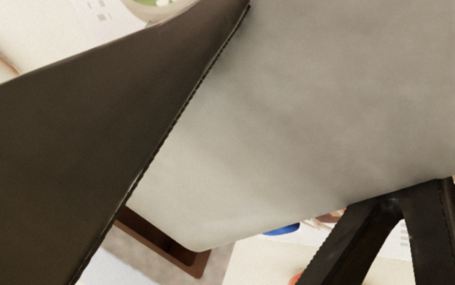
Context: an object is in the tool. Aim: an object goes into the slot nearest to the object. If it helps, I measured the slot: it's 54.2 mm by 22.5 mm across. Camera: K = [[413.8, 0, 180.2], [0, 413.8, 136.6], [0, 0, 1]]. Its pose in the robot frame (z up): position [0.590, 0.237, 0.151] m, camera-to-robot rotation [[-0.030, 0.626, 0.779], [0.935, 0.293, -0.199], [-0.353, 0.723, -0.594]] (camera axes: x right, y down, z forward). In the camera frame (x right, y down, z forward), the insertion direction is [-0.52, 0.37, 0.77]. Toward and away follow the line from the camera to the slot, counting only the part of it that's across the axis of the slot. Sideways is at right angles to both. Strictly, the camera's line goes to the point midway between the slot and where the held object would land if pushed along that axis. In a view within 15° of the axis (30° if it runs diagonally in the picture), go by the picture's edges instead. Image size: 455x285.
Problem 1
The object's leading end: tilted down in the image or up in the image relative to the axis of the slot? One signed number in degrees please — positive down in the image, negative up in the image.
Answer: 1.3
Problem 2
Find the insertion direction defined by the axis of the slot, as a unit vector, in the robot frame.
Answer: [0.85, -0.53, 0.00]
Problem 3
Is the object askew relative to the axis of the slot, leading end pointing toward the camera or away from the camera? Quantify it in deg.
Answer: 1.0° away
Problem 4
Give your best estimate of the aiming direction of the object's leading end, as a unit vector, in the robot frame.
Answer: [0.86, -0.51, 0.00]
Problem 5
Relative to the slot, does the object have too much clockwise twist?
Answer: Yes.
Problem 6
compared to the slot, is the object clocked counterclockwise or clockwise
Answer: clockwise
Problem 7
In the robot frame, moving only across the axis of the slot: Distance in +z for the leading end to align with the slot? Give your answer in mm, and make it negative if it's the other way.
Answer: 3
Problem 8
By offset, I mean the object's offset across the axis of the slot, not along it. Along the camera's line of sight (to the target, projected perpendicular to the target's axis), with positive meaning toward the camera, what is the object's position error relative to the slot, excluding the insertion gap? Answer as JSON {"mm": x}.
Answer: {"mm": -2}
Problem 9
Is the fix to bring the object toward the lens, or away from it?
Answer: Toward the lens, 2 mm.
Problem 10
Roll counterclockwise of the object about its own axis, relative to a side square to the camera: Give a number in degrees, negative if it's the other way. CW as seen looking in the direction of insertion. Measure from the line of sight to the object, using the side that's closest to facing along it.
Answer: 24.8
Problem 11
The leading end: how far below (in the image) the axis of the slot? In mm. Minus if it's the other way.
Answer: -3
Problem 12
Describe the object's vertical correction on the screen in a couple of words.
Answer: Move it down
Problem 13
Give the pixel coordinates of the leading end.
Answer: (150, 192)
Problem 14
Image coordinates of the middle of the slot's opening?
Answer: (146, 205)
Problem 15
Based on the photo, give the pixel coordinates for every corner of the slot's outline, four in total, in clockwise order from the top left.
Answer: (101, 141), (210, 218), (191, 269), (70, 188)
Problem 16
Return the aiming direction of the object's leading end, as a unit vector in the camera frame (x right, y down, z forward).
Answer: [-0.50, 0.39, 0.77]
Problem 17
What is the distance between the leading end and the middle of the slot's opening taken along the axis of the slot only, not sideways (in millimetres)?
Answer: 3
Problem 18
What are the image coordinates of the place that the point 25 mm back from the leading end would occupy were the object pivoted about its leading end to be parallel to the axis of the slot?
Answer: (185, 172)
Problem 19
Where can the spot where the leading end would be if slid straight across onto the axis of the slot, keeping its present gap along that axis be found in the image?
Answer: (150, 202)
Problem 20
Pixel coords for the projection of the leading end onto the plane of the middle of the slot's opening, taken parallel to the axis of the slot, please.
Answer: (146, 195)
